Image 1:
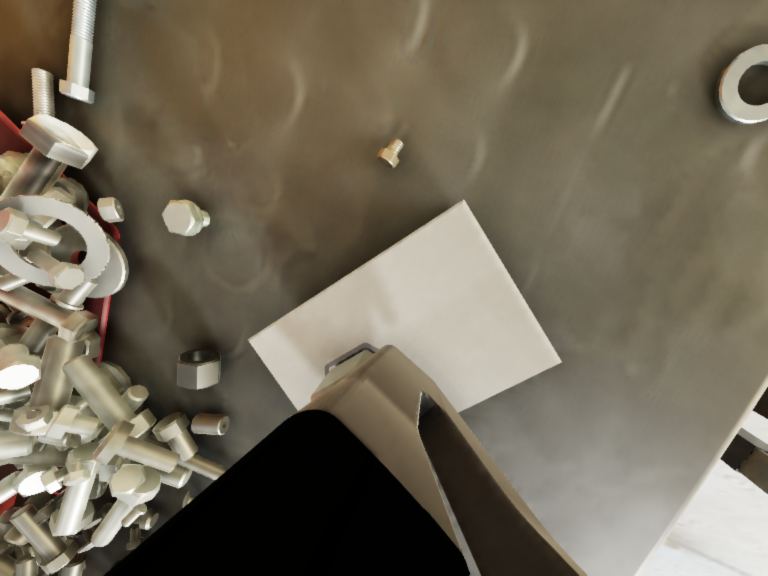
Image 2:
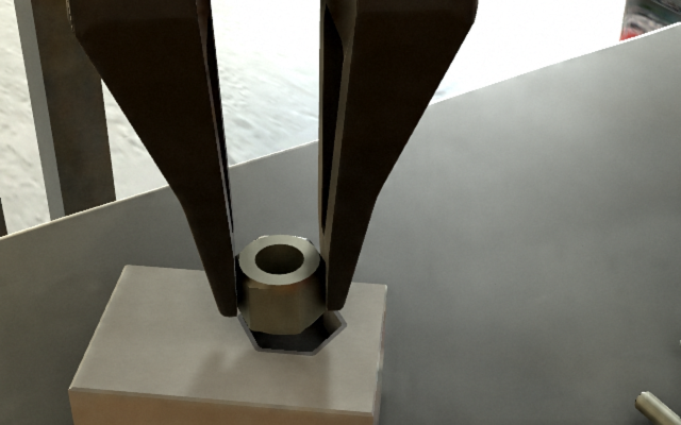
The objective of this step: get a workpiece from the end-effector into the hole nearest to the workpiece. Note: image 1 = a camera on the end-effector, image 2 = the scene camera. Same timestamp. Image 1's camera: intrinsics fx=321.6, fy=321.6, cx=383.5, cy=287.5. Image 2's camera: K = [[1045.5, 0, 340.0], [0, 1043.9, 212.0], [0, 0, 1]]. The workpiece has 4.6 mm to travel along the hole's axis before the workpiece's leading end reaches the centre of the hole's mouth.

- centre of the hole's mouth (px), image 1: (368, 389)
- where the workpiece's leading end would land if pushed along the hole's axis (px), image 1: (372, 380)
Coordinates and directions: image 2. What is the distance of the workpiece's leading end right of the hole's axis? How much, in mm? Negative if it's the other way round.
-2.3
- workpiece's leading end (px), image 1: (369, 390)
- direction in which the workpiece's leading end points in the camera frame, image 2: [-0.01, 0.81, 0.58]
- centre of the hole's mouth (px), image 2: (292, 320)
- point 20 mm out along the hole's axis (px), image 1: (348, 445)
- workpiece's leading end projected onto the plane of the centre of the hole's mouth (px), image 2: (281, 324)
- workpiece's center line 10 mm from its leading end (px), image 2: (279, 271)
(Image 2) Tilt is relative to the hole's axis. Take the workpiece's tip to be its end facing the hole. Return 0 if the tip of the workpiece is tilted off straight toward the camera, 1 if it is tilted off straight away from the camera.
1
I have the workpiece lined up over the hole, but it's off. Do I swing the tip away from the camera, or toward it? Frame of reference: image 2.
Toward the camera.
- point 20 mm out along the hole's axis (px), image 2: (291, 245)
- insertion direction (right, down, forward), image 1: [0.14, -0.19, 0.97]
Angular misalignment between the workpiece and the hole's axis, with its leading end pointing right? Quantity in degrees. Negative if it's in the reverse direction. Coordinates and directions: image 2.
0.5
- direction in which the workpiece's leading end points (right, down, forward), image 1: [0.15, -0.17, 0.98]
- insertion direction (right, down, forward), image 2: [-0.02, 0.83, 0.56]
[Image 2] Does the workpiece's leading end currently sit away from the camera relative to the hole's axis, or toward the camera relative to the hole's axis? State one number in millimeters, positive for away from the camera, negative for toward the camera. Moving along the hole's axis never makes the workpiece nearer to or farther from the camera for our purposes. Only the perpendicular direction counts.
-1.2
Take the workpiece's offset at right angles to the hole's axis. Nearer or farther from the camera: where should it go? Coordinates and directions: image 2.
farther
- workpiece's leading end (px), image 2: (281, 308)
